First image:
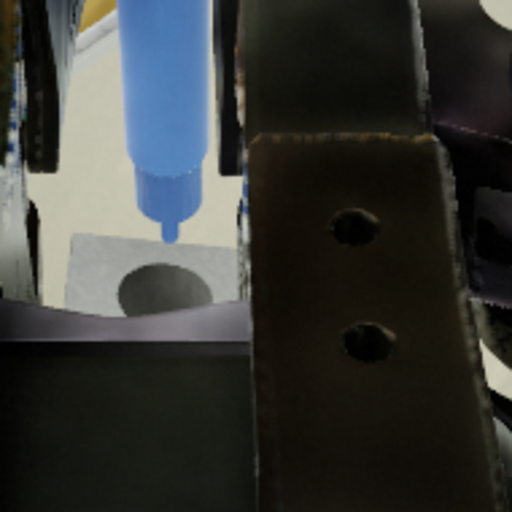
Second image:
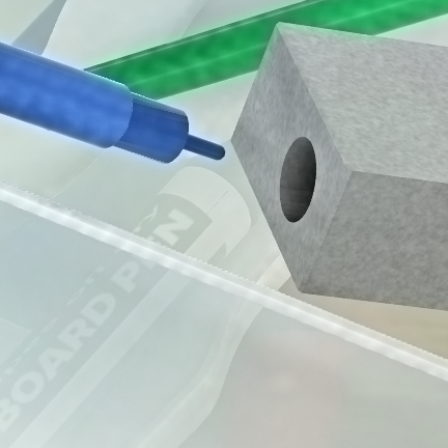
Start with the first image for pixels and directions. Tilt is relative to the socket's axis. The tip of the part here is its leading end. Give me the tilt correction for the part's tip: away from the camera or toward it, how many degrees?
Toward the camera, 15°
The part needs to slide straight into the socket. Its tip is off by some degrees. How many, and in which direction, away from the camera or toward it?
15 degrees, away from the camera.
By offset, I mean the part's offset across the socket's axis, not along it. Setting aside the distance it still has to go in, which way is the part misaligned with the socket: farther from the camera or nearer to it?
Nearer
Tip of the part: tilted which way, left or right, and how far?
5° to the right
